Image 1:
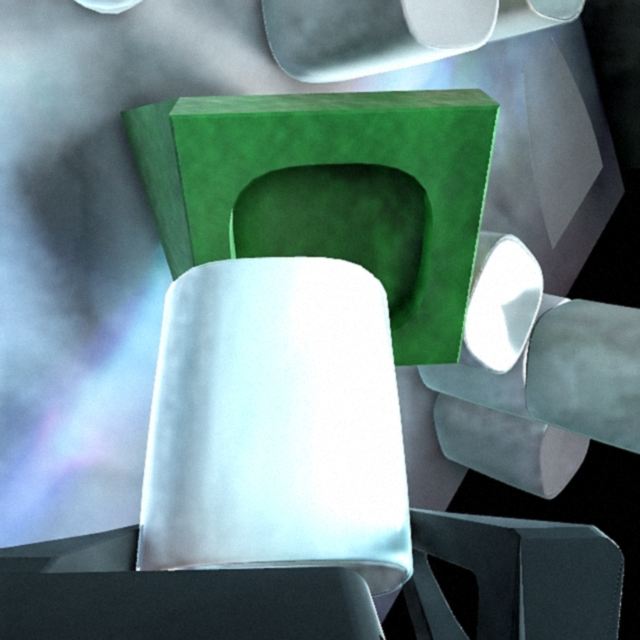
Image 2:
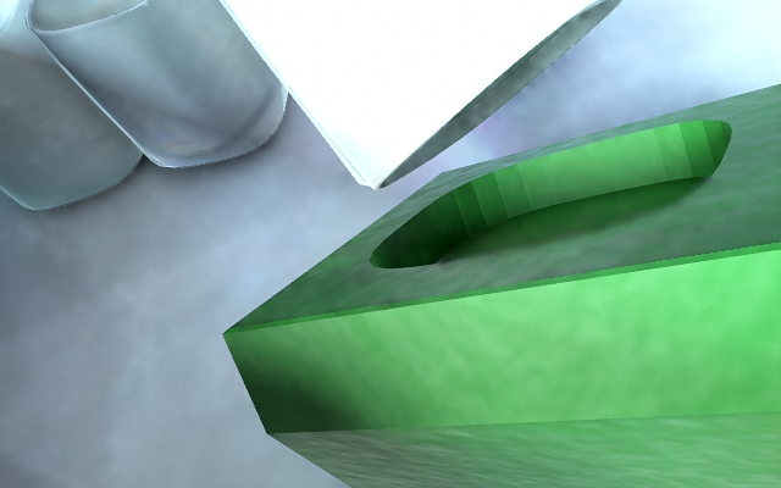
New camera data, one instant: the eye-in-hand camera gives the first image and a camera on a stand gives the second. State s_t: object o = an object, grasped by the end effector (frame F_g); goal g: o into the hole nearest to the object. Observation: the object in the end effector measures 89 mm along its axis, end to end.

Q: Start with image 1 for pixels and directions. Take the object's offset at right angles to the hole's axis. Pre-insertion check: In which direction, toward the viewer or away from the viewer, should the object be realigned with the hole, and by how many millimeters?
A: Toward the viewer, 10.4 mm
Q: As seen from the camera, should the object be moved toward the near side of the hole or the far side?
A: near
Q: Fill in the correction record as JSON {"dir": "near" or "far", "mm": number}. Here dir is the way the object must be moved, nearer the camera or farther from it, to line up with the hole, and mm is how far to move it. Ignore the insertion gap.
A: {"dir": "near", "mm": 10.4}
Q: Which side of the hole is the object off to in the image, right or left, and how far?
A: Left, 21.1 mm
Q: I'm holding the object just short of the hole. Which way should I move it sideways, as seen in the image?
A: Right.
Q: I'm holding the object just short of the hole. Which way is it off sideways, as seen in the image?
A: Left.
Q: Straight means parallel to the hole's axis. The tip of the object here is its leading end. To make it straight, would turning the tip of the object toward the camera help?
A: No
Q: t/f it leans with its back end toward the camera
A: false
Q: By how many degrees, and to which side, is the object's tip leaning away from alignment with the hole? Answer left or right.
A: 2 degrees, right
